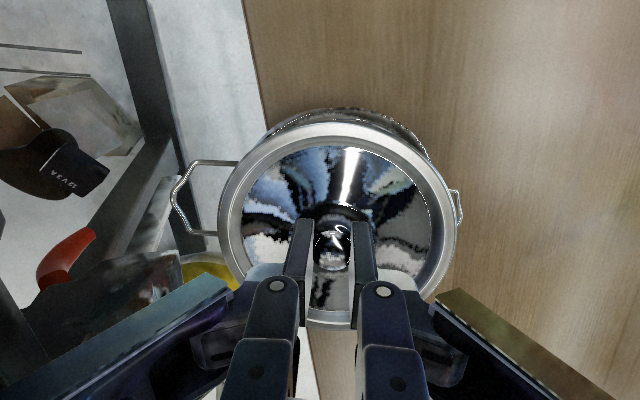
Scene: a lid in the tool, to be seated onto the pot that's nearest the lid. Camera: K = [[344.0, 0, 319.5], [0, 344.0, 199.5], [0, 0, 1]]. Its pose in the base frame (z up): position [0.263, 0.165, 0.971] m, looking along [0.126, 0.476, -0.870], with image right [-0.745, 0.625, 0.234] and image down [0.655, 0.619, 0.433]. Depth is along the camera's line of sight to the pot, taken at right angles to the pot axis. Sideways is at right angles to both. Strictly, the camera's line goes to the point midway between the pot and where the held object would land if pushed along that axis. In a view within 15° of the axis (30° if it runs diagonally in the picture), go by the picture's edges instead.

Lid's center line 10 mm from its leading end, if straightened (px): [340, 250]
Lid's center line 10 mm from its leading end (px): [332, 249]
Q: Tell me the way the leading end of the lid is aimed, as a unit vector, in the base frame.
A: [-0.22, 0.24, -0.95]
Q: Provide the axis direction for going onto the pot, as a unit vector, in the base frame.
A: [0.00, 0.00, -1.00]
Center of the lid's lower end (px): [333, 237]
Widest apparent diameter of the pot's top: 219 px
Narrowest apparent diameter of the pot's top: 184 px
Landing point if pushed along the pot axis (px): [324, 219]
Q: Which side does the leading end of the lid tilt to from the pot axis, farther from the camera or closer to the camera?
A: Farther
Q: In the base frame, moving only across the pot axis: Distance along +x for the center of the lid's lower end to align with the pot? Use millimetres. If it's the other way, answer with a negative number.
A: -5
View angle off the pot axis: 33°
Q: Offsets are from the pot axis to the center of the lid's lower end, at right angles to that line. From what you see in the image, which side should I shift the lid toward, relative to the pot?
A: The right
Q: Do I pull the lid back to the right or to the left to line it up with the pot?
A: right
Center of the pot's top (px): [338, 216]
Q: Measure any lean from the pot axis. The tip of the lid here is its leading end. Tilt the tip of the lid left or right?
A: Left
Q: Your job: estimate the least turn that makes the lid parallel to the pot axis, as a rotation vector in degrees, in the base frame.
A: [-14, -13, 0]
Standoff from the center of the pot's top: 15 mm
